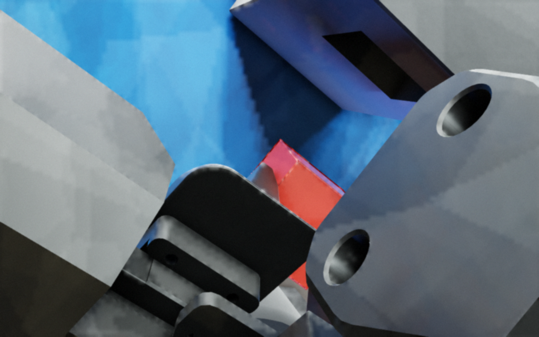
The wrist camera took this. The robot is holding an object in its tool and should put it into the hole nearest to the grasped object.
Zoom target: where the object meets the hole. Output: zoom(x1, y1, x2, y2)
zoom(190, 0, 510, 320)
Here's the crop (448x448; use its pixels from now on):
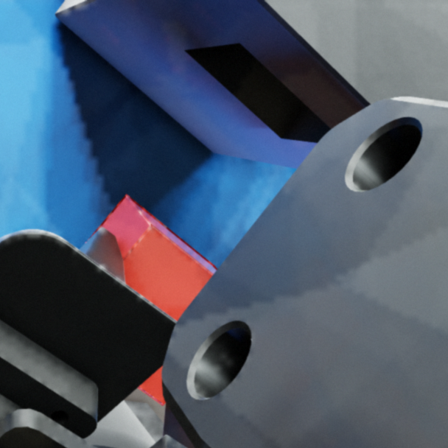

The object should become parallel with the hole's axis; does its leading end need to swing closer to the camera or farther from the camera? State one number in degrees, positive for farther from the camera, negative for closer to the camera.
7

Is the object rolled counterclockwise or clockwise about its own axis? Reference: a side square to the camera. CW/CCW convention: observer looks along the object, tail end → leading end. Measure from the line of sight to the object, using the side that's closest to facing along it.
clockwise

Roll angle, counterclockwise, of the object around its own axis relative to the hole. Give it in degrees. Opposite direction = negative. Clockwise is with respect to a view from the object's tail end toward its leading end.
1

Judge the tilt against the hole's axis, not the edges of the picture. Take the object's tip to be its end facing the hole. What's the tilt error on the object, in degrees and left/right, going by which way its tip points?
4° right

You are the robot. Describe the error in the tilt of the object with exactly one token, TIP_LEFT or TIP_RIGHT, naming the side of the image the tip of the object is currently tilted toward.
TIP_RIGHT

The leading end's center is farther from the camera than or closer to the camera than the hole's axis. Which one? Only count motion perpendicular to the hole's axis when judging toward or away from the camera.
farther

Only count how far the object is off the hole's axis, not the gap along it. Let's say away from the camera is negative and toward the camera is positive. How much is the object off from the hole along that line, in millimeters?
-21 mm
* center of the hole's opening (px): (262, 96)
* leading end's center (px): (186, 247)
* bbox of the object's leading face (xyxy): [126, 193, 252, 305]
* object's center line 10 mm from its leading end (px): (158, 280)
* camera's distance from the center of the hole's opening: 16.8 cm
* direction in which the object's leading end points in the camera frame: [0.64, -0.76, -0.11]
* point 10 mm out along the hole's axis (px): (233, 135)
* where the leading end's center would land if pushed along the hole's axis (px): (271, 134)
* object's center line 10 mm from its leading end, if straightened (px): (160, 281)
